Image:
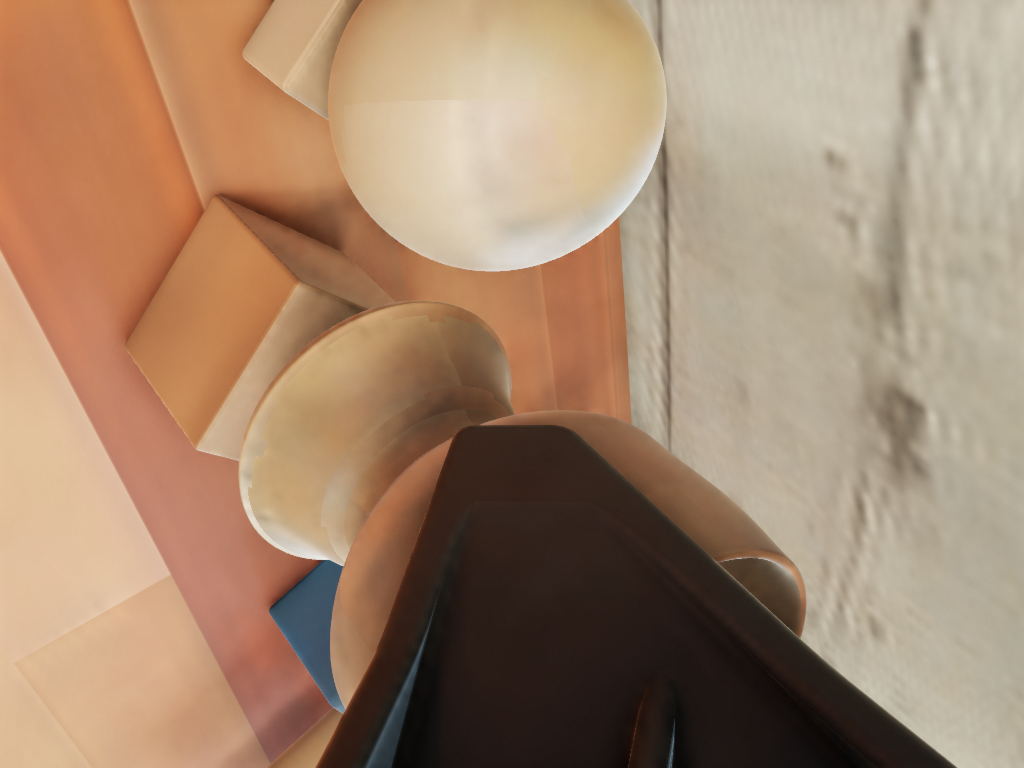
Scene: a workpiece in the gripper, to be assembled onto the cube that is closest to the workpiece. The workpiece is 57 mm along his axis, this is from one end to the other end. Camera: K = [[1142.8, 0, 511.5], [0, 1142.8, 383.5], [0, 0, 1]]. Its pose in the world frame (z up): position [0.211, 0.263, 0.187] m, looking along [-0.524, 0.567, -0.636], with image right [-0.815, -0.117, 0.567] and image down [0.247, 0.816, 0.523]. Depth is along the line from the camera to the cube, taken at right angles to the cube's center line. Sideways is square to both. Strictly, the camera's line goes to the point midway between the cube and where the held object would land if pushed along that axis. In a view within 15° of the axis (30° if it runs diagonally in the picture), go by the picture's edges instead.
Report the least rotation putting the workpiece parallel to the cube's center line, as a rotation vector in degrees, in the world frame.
[0, -1, 0]
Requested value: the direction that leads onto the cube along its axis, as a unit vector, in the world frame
[0.00, 0.00, -1.00]
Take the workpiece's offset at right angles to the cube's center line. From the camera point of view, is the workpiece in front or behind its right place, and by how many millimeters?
In front, 5.8 mm
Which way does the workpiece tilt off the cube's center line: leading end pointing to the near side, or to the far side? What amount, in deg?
0°
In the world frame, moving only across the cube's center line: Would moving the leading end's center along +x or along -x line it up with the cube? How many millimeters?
-x, 1.0 mm
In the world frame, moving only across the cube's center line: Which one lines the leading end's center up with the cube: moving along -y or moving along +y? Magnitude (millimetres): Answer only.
+y, 6.3 mm
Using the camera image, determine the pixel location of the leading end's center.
[376, 428]
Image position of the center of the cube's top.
[319, 392]
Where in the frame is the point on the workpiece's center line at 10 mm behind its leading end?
[413, 470]
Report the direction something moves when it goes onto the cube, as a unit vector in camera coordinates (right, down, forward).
[-0.57, -0.52, 0.64]
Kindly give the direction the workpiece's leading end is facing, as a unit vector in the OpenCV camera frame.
[-0.56, -0.53, 0.64]
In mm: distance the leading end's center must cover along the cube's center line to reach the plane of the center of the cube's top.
18.4 mm
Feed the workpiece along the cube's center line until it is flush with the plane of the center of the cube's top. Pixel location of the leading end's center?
[314, 359]
